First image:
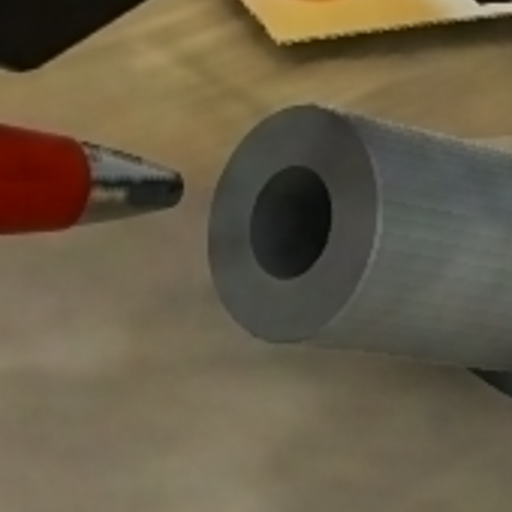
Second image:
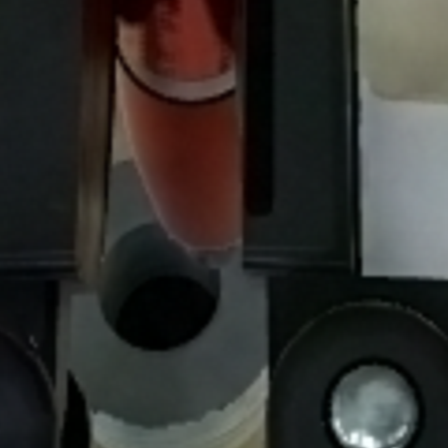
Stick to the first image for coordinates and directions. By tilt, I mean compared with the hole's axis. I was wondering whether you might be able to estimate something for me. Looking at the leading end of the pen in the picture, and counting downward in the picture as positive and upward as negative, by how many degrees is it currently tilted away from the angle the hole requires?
-6°

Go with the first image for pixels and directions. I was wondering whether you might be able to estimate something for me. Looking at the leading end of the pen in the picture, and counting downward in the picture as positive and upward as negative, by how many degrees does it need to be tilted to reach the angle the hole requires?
+6°

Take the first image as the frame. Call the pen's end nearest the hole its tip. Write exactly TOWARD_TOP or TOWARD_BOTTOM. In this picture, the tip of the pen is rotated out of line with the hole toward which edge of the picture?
TOWARD_TOP

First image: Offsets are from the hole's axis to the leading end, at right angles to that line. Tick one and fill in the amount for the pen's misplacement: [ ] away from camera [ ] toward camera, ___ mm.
Away from camera, 6.1 mm

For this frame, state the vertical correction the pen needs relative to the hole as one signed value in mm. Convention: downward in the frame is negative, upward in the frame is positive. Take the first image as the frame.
-1.4 mm
